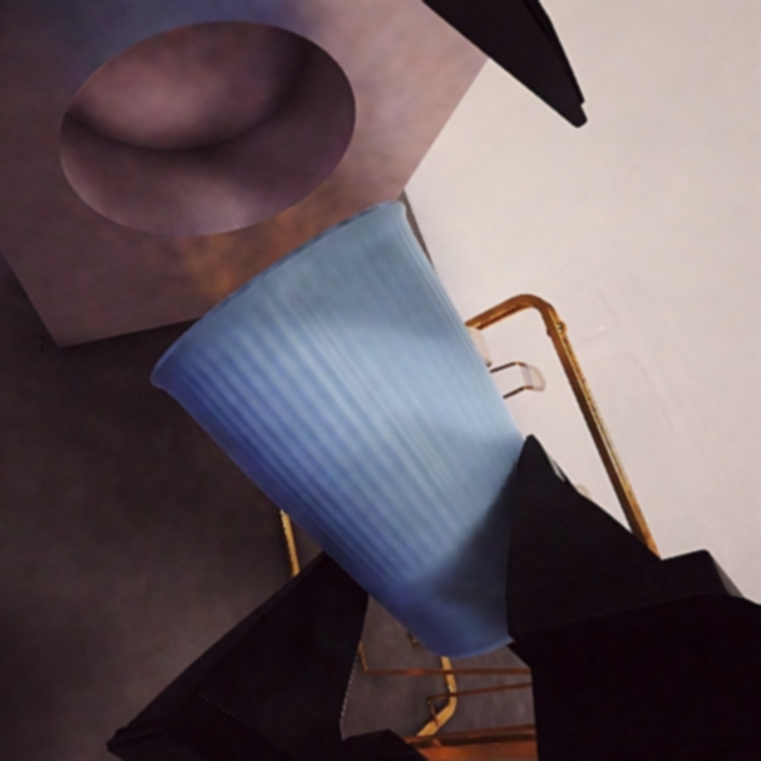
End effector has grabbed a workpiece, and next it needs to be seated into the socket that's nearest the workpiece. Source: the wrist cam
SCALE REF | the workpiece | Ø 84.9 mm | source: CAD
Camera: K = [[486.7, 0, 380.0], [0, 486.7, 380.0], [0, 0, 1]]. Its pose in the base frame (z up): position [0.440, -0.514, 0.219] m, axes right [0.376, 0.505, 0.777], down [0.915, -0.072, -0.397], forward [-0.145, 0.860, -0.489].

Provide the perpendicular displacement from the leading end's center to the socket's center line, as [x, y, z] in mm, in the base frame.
[0.0, -0.5, -0.8]
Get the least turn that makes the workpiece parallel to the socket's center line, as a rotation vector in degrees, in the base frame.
[0, 5, -19]
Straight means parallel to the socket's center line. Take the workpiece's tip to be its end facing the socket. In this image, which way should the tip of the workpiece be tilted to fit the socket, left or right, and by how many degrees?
Right, 15 degrees
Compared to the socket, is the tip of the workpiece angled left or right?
Left.
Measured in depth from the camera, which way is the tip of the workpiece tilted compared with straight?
Toward the camera
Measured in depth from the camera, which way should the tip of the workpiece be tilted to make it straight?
Away from the camera
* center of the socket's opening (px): (224, 154)
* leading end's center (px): (281, 294)
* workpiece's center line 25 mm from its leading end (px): (333, 364)
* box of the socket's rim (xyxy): [59, 21, 355, 235]
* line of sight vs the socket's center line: 53°
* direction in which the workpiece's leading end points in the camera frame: [-0.58, -0.80, -0.11]
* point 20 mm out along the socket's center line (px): (246, 212)
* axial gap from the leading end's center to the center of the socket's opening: 48 mm
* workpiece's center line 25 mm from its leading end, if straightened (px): (312, 373)
